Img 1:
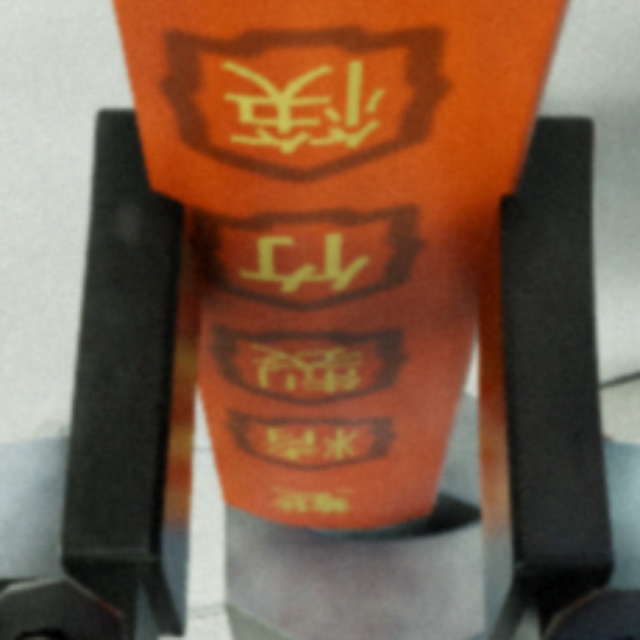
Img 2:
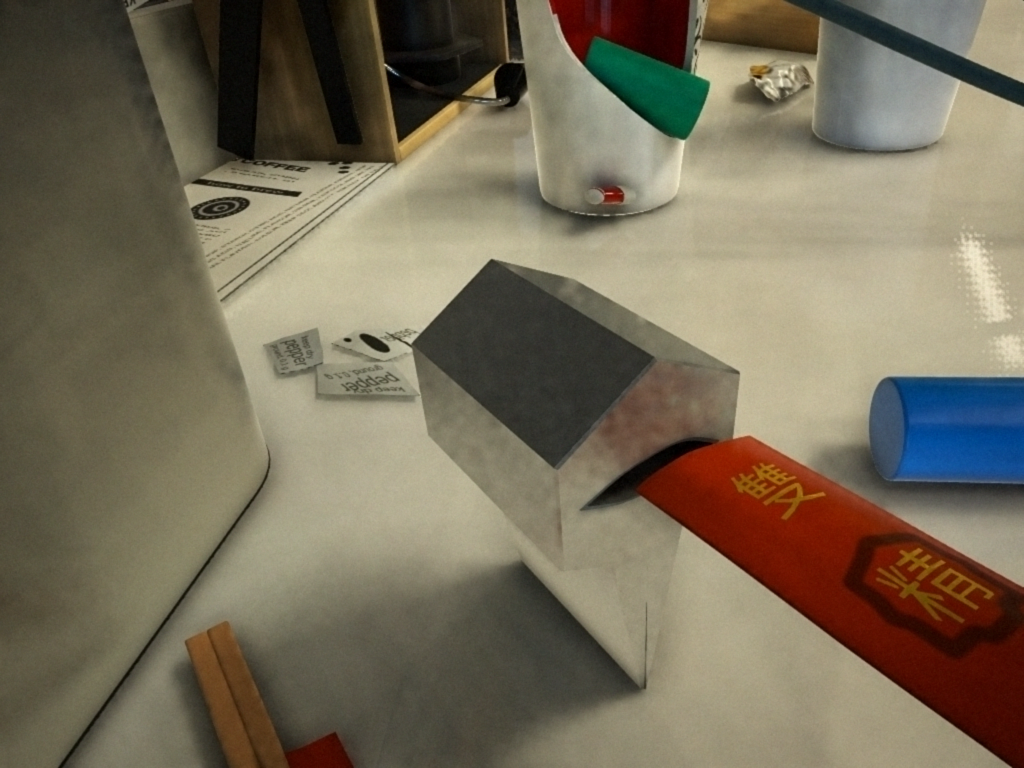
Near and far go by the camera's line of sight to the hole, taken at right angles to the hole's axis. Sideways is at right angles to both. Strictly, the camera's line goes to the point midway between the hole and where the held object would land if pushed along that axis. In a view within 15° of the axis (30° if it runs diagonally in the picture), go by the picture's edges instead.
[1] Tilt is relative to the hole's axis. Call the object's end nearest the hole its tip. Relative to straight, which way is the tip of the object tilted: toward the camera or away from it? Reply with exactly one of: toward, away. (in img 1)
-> away

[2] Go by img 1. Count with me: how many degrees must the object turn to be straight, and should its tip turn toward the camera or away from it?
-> 4 degrees, toward the camera.

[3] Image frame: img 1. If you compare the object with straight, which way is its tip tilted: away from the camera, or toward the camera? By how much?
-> Away from the camera, 4 degrees

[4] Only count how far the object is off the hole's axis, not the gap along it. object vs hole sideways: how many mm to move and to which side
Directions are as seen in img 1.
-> 6.9 mm, right

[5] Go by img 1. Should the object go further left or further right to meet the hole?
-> right

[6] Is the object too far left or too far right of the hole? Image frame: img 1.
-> left

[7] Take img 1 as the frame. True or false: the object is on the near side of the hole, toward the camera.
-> True

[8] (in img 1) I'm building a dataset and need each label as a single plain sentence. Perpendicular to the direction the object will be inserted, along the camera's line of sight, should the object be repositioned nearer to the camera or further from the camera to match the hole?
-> It should be repositioned further from the camera.

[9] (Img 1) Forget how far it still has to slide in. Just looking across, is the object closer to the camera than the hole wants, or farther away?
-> closer
